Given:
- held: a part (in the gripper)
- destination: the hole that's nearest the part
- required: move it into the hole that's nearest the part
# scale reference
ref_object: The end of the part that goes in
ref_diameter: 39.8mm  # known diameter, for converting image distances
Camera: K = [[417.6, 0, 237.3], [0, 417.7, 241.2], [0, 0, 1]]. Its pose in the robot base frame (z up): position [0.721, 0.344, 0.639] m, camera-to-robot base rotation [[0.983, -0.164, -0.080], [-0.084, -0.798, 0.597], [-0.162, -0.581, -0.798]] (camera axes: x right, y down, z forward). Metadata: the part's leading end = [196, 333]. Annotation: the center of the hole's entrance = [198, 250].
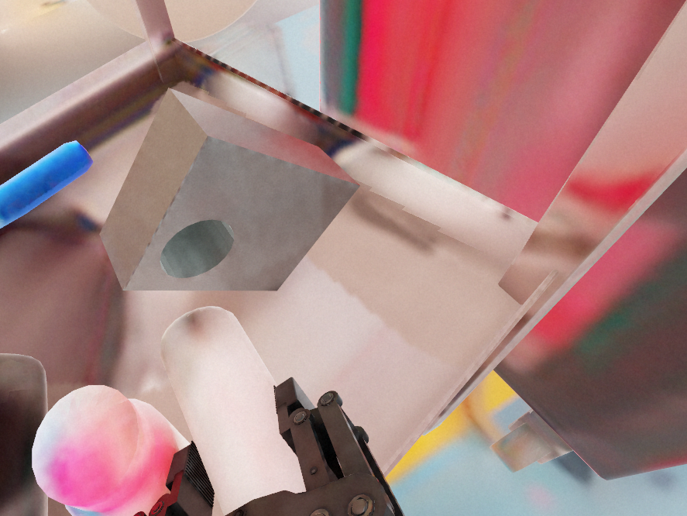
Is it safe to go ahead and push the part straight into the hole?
Not yet. Tilt the part's rear end 7 deg away from the camera, pivoting on its leading end. Move the part 20.2 mm right and 12.3 mm towards the camera. Then push it straight in.

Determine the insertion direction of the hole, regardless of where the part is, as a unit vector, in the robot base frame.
[-0.39, 0.92, 0.00]

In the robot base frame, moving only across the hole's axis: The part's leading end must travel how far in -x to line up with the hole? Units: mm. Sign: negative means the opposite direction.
-18.2

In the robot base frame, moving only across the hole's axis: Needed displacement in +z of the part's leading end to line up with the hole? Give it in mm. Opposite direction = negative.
12.9

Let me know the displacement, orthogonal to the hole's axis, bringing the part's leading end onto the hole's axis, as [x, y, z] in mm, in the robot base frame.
[18.2, 7.8, 12.9]

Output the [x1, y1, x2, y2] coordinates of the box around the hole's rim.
[160, 219, 233, 278]

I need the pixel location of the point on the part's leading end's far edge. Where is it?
[208, 350]

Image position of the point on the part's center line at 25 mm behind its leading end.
[218, 375]

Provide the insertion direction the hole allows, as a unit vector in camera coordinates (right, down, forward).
[-0.46, -0.67, 0.58]

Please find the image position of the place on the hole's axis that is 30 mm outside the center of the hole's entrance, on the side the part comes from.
[224, 294]

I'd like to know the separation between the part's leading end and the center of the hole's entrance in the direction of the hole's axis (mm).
33.6

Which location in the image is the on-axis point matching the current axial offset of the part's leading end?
[228, 300]

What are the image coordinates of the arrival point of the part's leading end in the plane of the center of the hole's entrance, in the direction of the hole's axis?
[170, 281]
